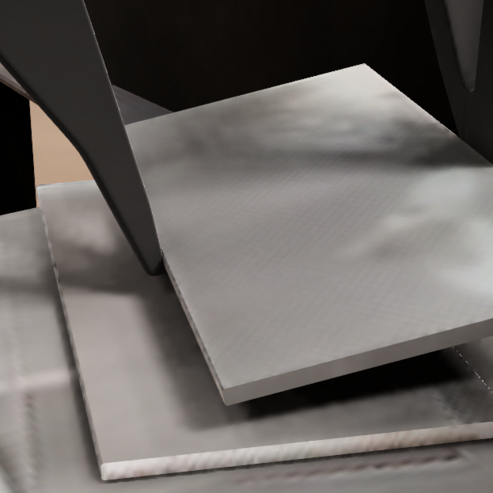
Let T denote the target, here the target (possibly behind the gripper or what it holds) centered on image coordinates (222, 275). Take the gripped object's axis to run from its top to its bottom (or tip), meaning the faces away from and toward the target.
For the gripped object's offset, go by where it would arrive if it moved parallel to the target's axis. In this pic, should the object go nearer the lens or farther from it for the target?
Nearer
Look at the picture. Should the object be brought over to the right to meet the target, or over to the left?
left
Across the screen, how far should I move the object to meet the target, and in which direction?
16.3 mm to the left
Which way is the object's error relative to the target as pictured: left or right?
Right
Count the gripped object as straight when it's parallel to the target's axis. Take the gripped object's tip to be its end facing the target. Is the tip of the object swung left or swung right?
It's swung right.
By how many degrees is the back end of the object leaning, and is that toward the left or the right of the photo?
10°, toward the left.
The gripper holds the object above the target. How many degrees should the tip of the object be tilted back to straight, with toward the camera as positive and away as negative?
+4°
